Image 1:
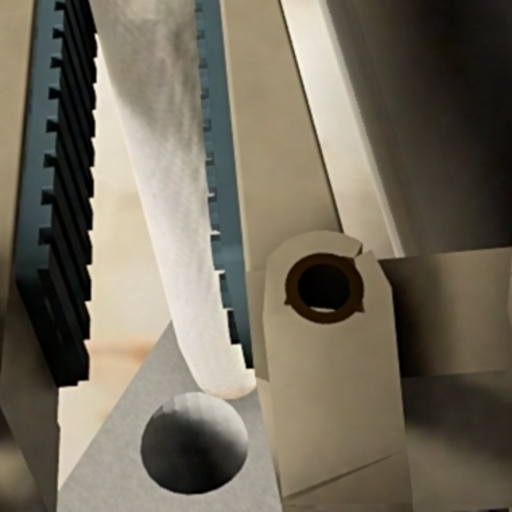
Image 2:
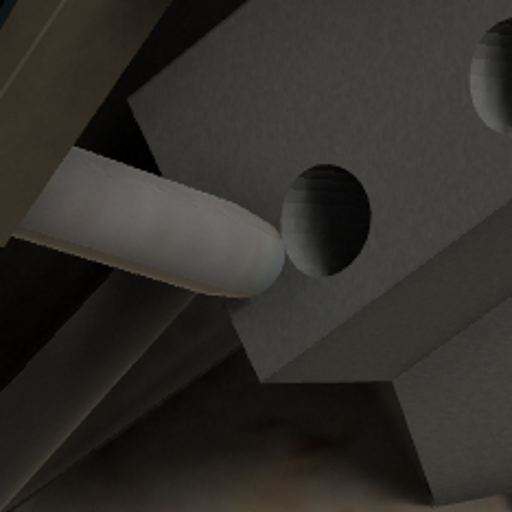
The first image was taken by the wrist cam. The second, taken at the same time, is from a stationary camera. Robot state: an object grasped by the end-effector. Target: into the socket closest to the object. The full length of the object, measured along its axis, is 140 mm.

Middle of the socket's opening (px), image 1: [192, 441]
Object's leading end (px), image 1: [228, 364]
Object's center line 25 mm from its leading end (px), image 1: [208, 275]
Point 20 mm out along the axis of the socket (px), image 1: [176, 353]
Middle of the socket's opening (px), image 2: [325, 221]
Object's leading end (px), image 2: [254, 260]
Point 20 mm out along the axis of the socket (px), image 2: [250, 217]
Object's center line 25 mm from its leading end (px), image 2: [172, 235]
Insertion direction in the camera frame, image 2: [0.54, 0.02, 0.84]
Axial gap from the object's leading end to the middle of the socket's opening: 3.8 mm
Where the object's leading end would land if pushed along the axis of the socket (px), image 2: [268, 261]
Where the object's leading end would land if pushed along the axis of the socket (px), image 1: [231, 380]
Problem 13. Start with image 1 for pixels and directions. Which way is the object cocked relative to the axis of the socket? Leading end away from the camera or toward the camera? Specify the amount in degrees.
9° away
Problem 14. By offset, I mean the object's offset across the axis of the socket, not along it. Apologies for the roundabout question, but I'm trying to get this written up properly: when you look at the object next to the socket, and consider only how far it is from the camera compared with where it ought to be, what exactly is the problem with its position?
It's too far from the camera
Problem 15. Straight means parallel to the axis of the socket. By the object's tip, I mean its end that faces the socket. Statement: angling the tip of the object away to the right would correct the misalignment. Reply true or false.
false
